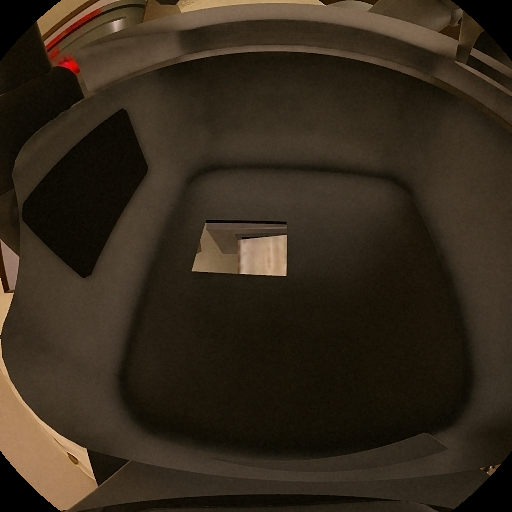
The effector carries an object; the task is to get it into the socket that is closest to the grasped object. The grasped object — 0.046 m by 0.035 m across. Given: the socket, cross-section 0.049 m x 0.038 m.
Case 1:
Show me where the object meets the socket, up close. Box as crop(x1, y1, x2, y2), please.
crop(210, 160, 360, 310)
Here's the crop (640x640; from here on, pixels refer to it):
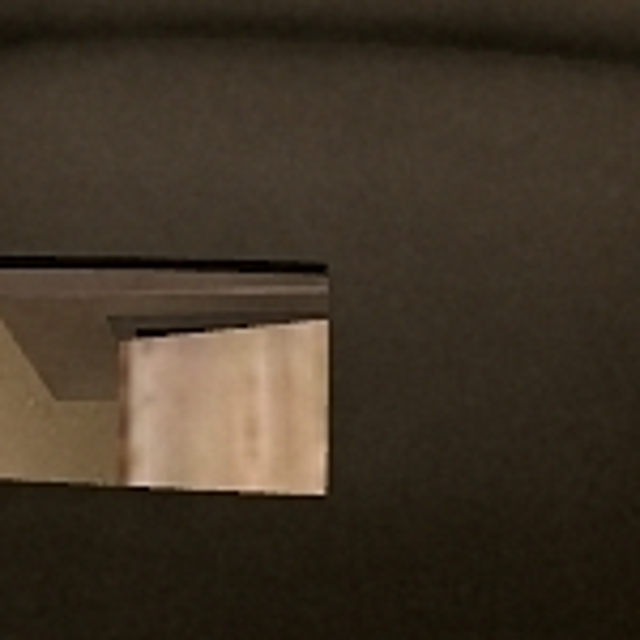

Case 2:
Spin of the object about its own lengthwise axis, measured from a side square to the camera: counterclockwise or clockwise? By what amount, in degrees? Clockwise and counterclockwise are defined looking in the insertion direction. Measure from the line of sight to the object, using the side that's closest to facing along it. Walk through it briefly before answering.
Across its leading end, its midline runs from [152, 375] to [420, 350]
Square to the camera, that would run from [147, 368] to [419, 357]
So it's rolled about 9° counterclockwise
So: 9 degrees counterclockwise

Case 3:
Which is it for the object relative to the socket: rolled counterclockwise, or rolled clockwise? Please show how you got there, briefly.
Across its leading end, its midline runs from [152, 375] to [420, 350]
Matched to the socket, that would run from [146, 366] to [418, 359]
So it's rolled about 12° counterclockwise
So: counterclockwise

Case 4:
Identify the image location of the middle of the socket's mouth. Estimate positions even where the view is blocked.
[263, 353]

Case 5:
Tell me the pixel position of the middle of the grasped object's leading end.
[283, 362]

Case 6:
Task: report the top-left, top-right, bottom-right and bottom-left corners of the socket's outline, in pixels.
[105, 315], [423, 311], [389, 385], [134, 388]

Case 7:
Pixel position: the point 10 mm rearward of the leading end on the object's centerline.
[286, 420]

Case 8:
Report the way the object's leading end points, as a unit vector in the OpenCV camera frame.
[-0.01, -0.96, 0.28]

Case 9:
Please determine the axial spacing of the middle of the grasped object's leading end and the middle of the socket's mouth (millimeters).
2.7

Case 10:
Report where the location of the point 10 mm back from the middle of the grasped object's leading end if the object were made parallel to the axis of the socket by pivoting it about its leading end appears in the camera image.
[285, 420]

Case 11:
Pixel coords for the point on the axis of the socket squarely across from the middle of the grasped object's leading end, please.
[263, 368]

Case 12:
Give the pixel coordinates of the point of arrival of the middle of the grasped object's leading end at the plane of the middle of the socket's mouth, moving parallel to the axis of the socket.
[283, 347]

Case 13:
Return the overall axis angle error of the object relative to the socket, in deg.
1
